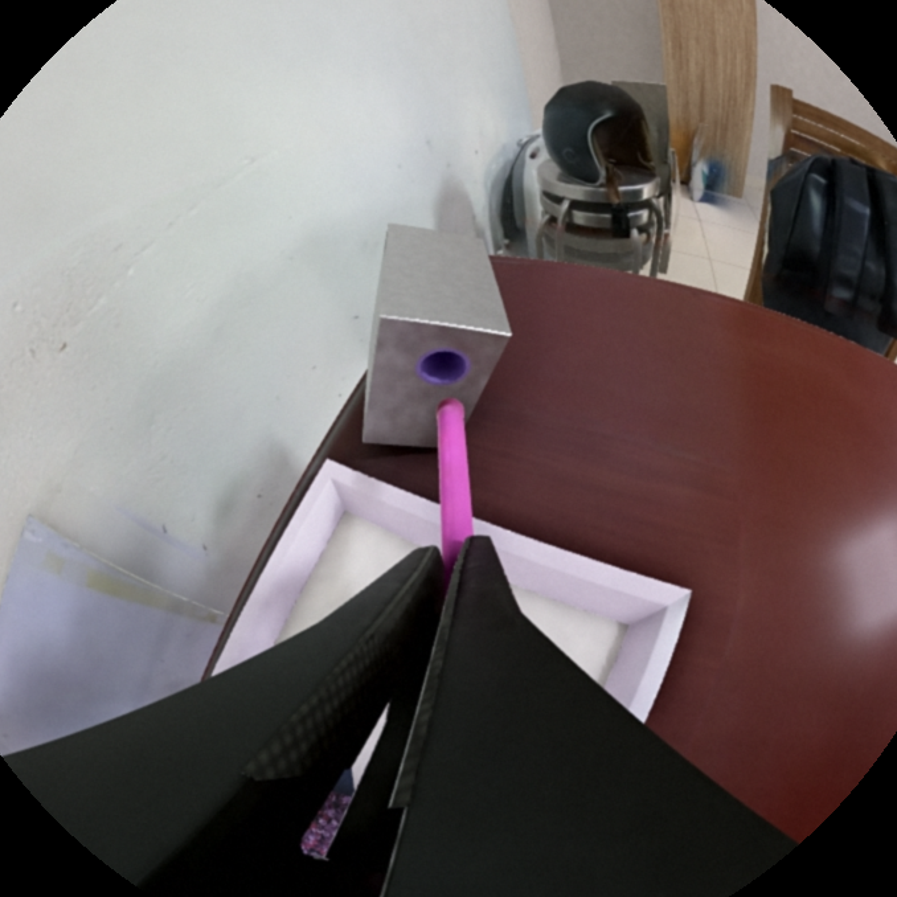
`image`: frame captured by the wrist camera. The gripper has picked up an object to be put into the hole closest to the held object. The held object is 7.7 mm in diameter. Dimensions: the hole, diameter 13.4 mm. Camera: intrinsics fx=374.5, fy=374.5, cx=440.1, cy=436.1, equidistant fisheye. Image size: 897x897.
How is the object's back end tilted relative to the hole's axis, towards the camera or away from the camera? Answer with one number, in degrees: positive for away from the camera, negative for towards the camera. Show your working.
If it were straight, the object would be seen about 53° from end-on
It's seen about 45° from end-on
Its back end leans 53 - 45 = 8° towards the camera, so its leading end points away from the camera
=> -8

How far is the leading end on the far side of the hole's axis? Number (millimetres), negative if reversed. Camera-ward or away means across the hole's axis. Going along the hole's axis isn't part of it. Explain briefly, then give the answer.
Leading end at (449, 405), hole at (443, 367)
Gap along the axis ≈ 10.1 mm
Pushed straight in, it lands at (447, 378)
Its miss has a component of 11.4 px away from the camera
Scale that way ≈ 2.23 px/mm
Offset = 11.4 / 2.23 = 5.1 mm
=> 5.1

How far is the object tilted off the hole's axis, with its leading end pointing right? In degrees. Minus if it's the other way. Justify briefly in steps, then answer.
Leading end at (449, 405)
30 mm back along its center line: (455, 496)
If it were straight, that would be at (458, 503)
The difference has a component of 3.0 px left
At about 4.16 px/mm, that's 3.0 / 4.16 = 0.7 mm
Its back end leans asin(0.7 / 30) = 1° that way, so its leading end points right
=> 1
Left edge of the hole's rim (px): (420, 370)
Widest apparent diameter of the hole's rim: 46 px
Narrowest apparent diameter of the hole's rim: 31 px
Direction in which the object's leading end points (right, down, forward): [-0.03, -0.77, 0.64]
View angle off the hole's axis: 47°
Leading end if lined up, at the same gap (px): (445, 394)
